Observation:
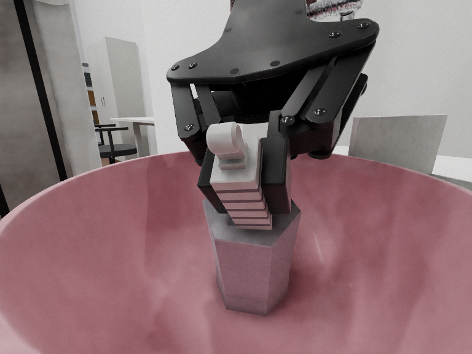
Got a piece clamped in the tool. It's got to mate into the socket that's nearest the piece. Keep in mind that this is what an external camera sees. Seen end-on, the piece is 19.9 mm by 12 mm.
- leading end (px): [256, 203]
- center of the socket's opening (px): [249, 205]
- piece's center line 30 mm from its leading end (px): [232, 153]
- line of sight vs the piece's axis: 27.3°
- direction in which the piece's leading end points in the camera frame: [0.28, 0.51, 0.81]
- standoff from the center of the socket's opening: 4.9 mm
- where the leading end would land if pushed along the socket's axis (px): [256, 211]
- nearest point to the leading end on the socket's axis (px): [249, 196]
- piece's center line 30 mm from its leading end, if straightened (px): [256, 128]
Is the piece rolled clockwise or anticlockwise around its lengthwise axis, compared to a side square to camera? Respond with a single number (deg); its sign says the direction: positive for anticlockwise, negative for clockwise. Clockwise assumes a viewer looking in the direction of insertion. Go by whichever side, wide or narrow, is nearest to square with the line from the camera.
-27.2
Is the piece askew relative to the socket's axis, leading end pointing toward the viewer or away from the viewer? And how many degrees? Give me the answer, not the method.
away, 18.3°
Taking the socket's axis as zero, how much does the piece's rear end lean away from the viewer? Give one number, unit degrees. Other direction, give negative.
-18.3
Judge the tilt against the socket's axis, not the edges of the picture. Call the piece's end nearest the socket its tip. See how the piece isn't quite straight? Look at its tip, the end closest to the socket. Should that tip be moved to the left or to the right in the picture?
Left
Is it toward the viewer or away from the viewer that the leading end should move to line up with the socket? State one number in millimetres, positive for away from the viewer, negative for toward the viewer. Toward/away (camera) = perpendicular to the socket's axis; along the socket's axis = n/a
3.3
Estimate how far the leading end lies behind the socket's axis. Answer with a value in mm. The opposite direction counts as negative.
-3.3
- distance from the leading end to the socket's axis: 4.1 mm
